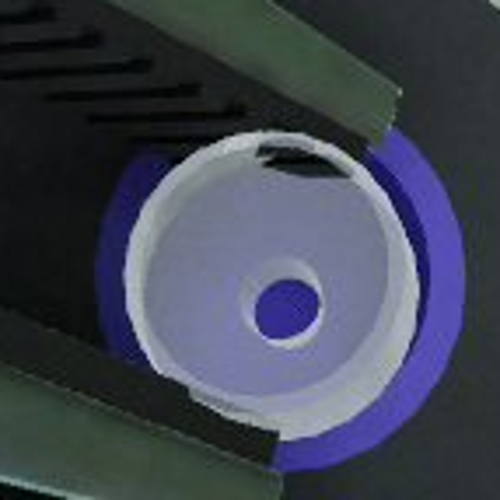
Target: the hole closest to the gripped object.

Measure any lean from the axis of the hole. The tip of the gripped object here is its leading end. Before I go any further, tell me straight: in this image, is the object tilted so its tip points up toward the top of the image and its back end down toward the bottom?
No

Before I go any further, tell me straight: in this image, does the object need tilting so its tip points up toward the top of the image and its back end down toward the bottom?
Yes

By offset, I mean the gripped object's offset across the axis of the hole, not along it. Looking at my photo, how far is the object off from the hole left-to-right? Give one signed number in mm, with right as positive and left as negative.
-1.9 mm

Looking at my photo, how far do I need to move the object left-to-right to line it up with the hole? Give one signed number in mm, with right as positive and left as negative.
+1.9 mm

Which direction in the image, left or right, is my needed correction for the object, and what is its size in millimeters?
Right, 1.9 mm

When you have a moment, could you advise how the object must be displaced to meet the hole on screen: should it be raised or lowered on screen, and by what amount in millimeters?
Raised, 4.0 mm

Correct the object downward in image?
No

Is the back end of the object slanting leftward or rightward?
It slants leftward.
